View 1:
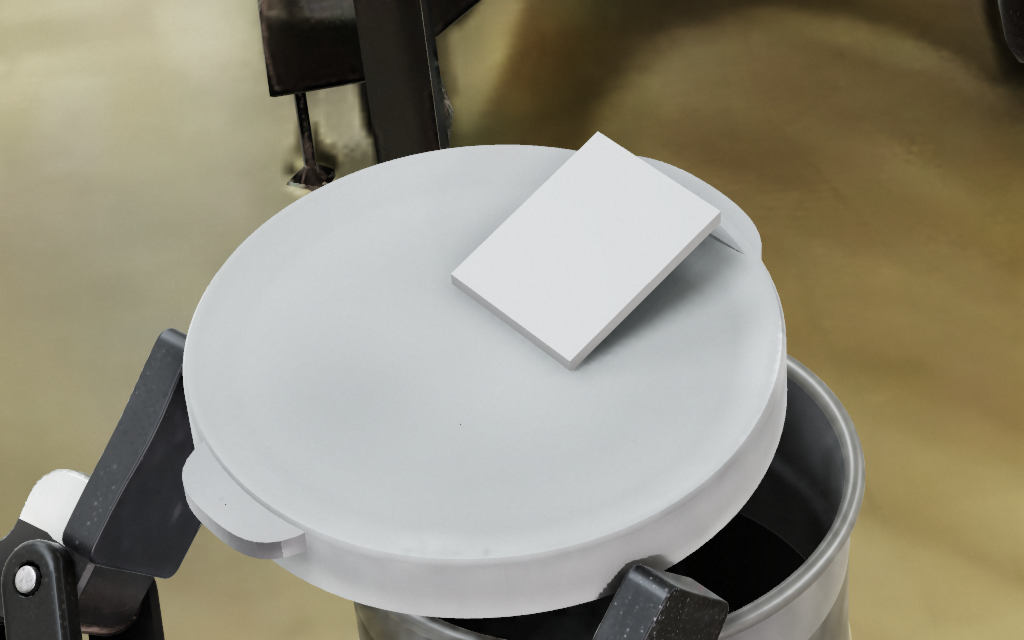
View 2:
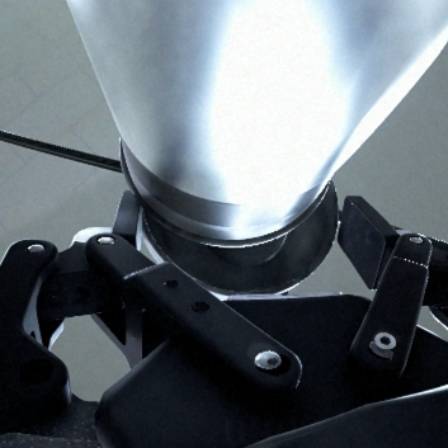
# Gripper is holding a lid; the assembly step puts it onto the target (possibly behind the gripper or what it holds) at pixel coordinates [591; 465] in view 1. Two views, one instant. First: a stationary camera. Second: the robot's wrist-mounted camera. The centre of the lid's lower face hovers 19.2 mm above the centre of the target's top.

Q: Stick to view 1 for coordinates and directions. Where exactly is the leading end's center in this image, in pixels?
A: (488, 396)
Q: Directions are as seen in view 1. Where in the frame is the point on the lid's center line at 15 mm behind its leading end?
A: (481, 321)
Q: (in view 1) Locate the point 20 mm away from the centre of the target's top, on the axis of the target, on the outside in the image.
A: (582, 361)
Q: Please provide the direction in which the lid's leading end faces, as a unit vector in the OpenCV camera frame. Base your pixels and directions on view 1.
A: [0.06, 0.73, 0.68]
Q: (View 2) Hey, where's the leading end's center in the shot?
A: (242, 193)
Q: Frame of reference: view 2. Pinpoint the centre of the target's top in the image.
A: (228, 141)
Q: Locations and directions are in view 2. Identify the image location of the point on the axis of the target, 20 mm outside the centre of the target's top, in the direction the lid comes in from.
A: (224, 164)
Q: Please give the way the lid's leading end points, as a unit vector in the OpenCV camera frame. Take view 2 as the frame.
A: [0.09, -0.57, -0.82]
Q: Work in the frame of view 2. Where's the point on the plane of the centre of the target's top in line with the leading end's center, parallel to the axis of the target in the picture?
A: (249, 173)
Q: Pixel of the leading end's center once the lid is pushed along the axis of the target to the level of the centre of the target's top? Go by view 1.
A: (499, 495)
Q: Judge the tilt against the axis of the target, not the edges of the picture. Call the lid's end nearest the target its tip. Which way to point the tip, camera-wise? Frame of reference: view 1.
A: Toward the camera.
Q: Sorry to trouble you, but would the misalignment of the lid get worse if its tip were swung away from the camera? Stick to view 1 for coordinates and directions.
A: Yes
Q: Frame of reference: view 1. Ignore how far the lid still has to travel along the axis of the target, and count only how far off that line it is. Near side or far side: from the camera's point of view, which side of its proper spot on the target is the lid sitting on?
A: Near side
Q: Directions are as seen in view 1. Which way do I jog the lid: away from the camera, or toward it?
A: away
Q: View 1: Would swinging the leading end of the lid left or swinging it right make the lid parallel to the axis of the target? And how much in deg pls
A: right, 1 degree
